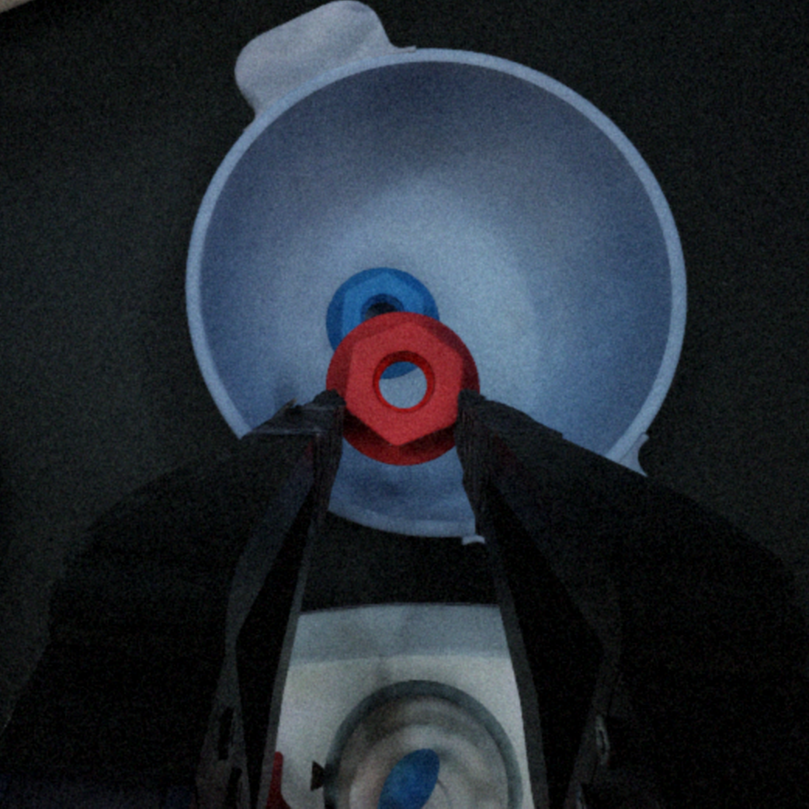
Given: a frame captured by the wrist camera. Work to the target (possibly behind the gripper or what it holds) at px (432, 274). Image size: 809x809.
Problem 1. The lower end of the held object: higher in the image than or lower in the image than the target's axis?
Lower
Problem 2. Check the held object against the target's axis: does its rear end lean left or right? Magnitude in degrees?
0.5° left
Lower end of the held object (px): [402, 387]
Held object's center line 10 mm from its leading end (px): [403, 382]
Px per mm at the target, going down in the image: 4.1
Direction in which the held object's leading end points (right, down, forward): [0.05, 0.21, 0.98]
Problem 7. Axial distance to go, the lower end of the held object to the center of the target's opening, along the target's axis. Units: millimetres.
Can't tell exactly from nearly end-on: probably 0 to 7 mm. A look from the side would settle it.
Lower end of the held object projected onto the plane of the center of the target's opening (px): [401, 387]
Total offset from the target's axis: 28.0 mm
